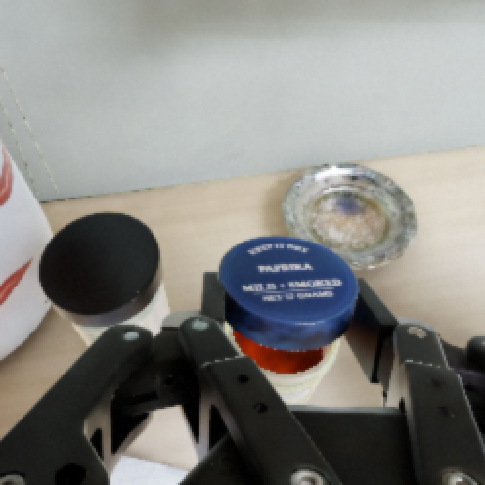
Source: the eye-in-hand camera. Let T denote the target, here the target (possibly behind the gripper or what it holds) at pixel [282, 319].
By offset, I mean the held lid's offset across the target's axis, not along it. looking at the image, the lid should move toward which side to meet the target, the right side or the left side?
the right side

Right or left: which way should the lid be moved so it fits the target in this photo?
right

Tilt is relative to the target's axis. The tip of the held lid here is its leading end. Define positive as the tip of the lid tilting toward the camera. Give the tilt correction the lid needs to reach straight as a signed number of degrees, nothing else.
-22

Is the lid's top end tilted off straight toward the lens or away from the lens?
Away from the lens, 22 degrees.

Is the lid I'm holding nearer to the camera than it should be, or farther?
It's farther than it should be.

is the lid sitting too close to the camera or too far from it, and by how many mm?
too far from the camera, 3 mm
